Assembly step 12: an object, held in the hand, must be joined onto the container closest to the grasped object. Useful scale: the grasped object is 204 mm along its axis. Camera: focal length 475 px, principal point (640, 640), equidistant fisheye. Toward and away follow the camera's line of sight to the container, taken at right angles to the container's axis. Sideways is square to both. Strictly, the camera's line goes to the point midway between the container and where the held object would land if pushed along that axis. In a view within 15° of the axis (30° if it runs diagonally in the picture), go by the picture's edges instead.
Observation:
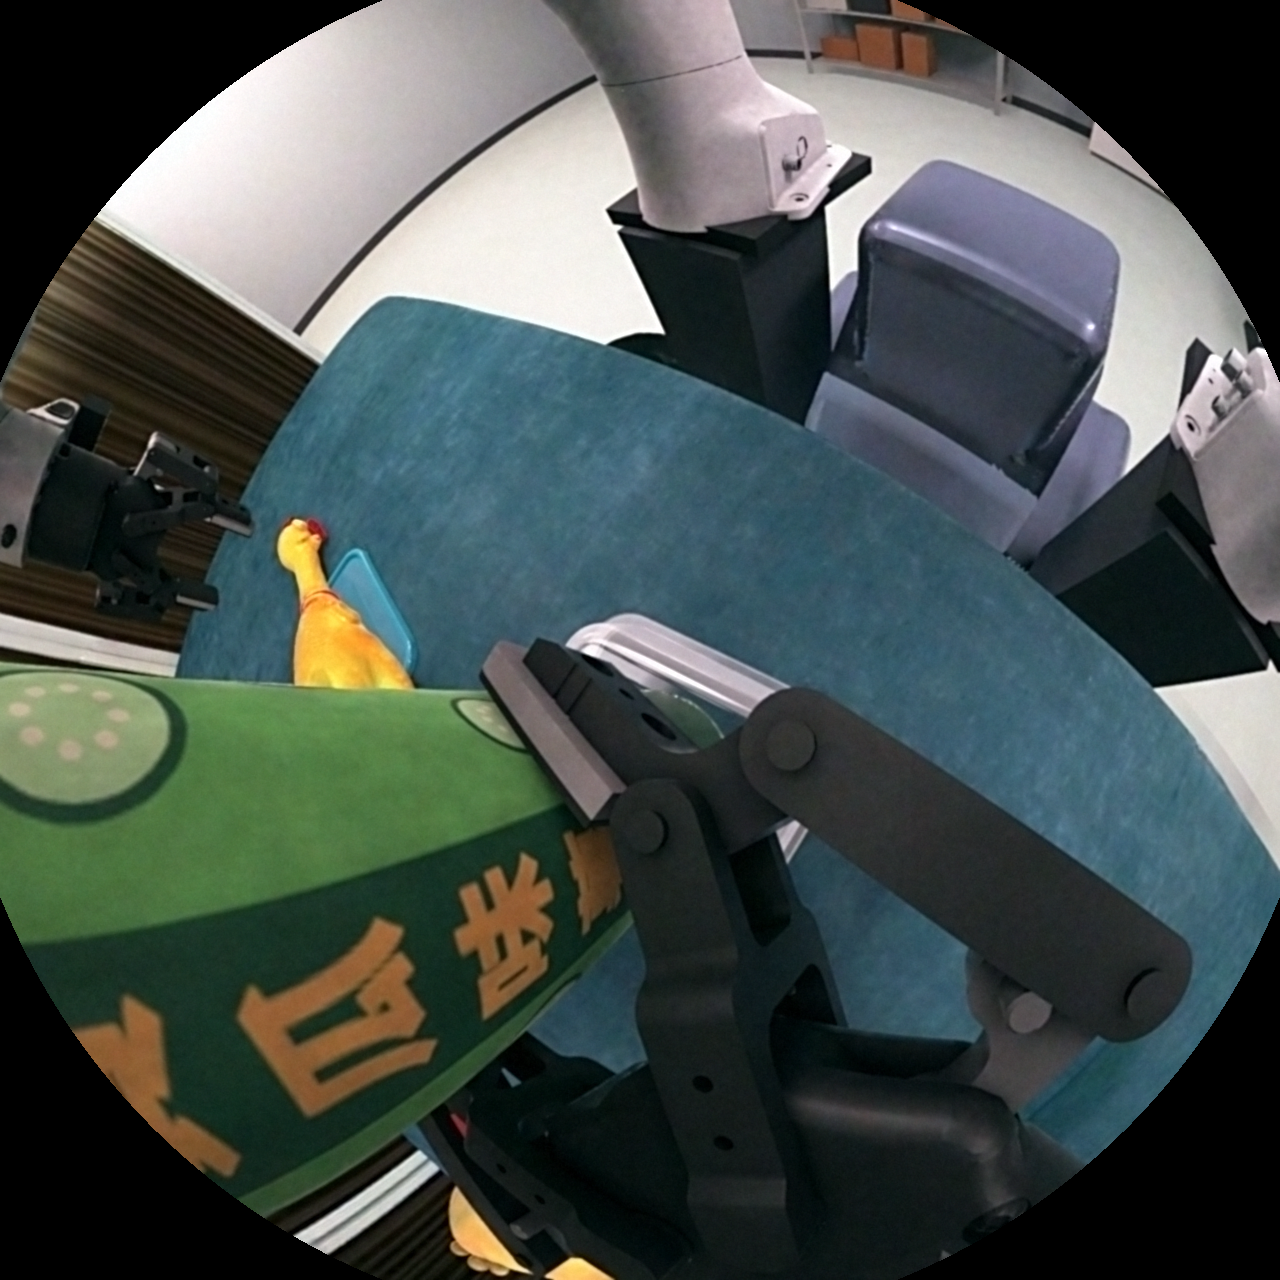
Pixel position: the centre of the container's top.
(644, 772)
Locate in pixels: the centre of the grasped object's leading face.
(650, 774)
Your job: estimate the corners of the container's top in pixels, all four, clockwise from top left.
(578, 620), (824, 744), (716, 926), (500, 786)
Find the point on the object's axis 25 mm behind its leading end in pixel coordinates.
(624, 786)
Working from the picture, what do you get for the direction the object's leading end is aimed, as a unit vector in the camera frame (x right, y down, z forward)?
[0.37, 0.10, 0.93]
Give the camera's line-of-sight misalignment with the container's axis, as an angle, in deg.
19
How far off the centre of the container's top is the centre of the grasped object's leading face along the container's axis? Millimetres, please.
5.5 mm
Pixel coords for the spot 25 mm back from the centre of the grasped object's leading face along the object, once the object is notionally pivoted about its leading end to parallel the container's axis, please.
(627, 782)
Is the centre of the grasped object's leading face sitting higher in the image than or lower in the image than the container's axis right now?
Lower
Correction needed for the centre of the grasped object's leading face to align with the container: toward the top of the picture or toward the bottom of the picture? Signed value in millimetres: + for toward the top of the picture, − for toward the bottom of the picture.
+1.3
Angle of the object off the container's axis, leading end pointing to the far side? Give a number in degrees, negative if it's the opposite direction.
-4
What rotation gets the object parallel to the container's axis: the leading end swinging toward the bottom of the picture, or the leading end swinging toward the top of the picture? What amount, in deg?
2 degrees down
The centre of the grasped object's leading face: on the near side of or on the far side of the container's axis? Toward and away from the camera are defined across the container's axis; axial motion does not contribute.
Near side
